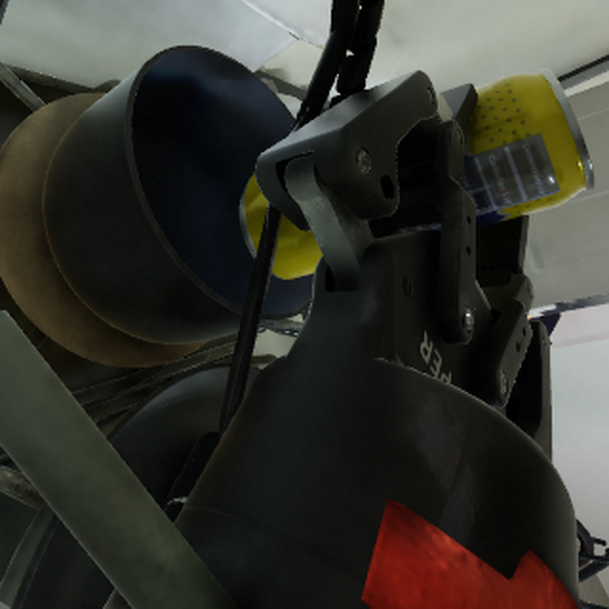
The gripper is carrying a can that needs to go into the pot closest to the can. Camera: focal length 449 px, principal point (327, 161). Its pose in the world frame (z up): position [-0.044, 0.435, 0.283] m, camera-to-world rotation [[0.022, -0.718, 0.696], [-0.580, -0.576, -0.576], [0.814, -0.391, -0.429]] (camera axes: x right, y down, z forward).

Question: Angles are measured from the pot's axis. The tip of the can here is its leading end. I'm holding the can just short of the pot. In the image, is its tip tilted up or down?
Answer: Up
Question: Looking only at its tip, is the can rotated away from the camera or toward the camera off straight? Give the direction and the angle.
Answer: Toward the camera, 4.9°
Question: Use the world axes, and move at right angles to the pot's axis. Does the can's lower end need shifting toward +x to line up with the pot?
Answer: Yes
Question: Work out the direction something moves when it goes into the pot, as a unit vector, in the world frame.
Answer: [0.00, 0.00, -1.00]
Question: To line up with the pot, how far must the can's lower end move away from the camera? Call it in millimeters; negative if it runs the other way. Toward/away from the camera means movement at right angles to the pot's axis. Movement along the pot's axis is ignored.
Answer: 26.3
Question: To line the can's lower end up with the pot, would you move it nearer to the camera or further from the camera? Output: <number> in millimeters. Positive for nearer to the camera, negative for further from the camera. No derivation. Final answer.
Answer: -26.3
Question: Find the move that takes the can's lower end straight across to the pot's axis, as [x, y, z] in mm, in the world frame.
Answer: [39.3, 5.6, 0.0]
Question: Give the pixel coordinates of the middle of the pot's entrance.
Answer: (254, 173)
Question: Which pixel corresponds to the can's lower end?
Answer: (266, 227)
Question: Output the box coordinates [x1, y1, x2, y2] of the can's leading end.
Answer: [237, 183, 290, 273]
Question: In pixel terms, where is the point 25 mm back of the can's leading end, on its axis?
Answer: (308, 213)
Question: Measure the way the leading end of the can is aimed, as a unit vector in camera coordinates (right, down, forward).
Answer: [-0.88, 0.33, 0.35]
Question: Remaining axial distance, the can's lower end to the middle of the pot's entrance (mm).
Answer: 10.6 mm
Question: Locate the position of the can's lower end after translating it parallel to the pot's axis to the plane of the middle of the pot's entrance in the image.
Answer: (251, 234)
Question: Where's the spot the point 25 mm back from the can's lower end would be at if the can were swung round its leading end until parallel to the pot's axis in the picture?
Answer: (304, 211)
